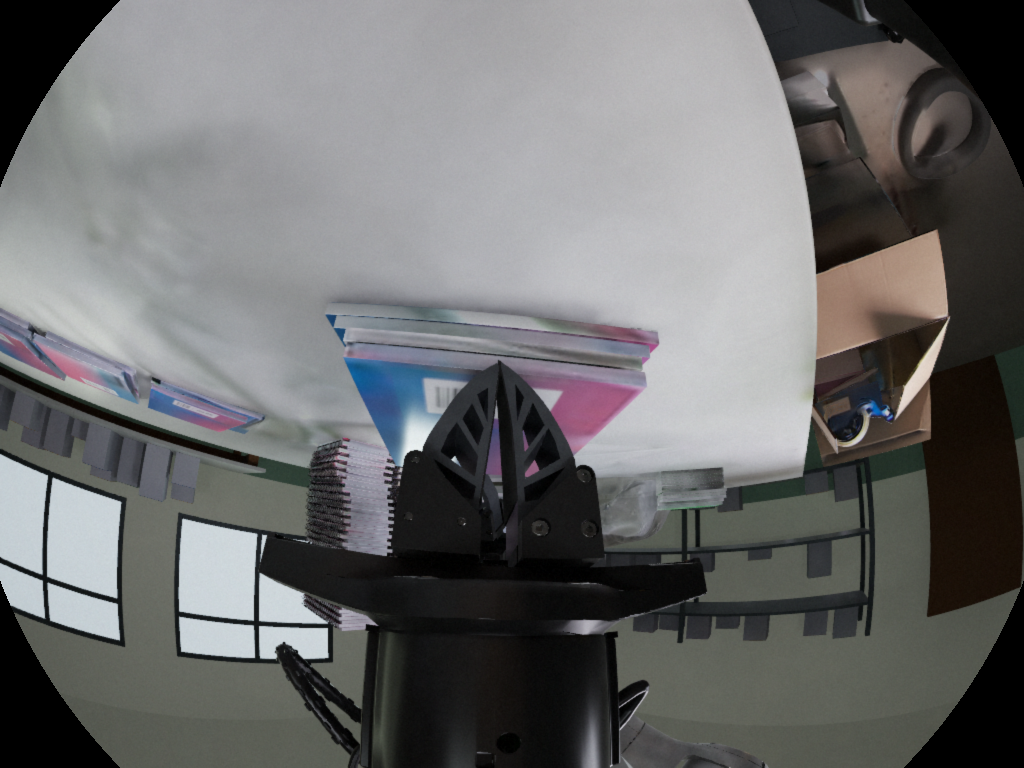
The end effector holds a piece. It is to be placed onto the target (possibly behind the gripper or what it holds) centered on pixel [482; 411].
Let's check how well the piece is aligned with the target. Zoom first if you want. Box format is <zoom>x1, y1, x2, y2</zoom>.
<zoom>220, 60, 780, 620</zoom>
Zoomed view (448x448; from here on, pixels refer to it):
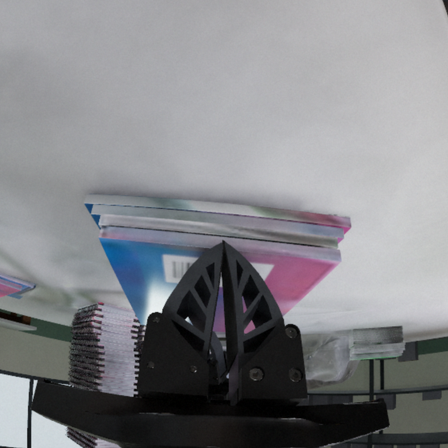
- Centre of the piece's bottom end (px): (210,295)
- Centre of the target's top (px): (210,281)
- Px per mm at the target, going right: 1.1
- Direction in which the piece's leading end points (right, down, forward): [0.03, -0.89, 0.45]
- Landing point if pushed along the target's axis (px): (211,277)
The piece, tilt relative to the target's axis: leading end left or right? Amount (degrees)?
Left, 0.5°
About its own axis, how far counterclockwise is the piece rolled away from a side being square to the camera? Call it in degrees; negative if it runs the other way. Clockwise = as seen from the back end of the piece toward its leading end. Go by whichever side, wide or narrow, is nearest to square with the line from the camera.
-3.7
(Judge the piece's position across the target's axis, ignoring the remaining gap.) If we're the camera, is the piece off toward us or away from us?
toward us
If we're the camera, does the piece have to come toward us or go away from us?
away from us
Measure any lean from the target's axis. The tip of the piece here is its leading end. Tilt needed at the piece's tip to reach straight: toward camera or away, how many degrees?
Toward, 5.9°
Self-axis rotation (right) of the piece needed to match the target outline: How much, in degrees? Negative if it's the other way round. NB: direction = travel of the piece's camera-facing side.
-0.7
